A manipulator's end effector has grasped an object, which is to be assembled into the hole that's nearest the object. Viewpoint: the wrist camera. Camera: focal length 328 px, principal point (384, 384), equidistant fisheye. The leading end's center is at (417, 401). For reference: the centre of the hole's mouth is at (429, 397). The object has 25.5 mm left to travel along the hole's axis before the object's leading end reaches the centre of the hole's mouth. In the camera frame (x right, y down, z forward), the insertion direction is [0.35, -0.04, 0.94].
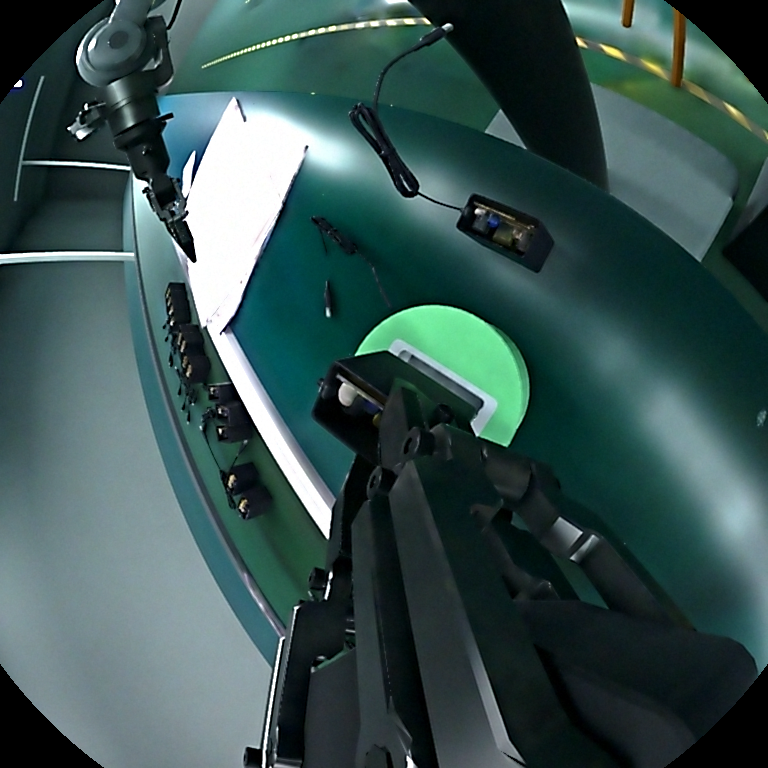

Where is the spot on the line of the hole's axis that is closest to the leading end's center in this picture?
(417, 401)
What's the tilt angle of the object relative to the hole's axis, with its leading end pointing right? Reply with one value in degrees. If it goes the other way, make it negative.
7
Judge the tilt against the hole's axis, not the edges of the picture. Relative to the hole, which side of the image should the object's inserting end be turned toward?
Left
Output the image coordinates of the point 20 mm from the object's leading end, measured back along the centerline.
(398, 413)
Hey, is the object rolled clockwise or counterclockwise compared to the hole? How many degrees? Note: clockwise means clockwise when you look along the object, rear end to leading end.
0°
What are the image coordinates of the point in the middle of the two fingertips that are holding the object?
(387, 408)
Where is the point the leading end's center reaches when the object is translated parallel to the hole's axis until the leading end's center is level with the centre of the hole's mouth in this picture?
(429, 397)
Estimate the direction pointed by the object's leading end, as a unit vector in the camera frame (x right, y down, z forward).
[0.45, -0.18, 0.87]
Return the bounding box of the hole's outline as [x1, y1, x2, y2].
[376, 347, 486, 447]
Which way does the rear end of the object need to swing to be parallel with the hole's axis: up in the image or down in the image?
Up
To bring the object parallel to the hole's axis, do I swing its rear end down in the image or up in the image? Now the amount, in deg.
8° up
